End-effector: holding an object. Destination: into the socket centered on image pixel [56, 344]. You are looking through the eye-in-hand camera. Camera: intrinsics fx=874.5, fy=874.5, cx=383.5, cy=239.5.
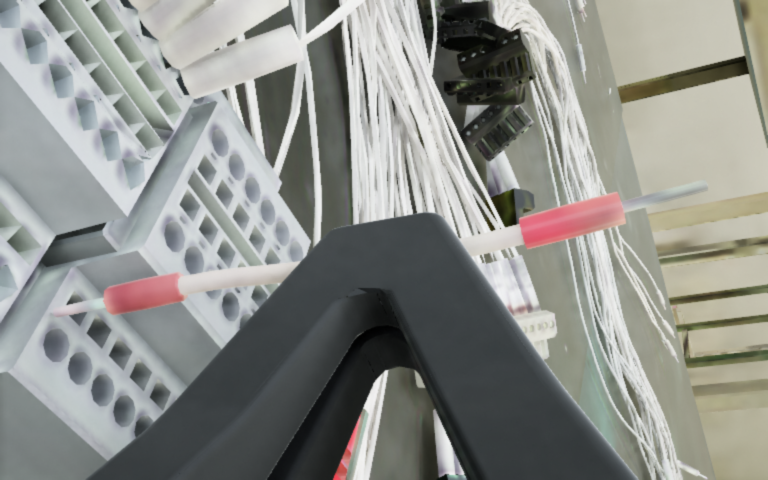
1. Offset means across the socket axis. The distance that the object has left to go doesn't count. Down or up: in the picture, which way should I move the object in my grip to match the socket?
down
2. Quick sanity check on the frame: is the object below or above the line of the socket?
Above
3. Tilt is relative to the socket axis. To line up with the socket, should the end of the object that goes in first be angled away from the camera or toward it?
away
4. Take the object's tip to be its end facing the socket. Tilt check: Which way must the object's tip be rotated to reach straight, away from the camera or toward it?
The tip must be rotated 11° away from the camera.
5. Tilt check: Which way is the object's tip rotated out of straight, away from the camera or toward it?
The tip is rotated 11° toward the camera.
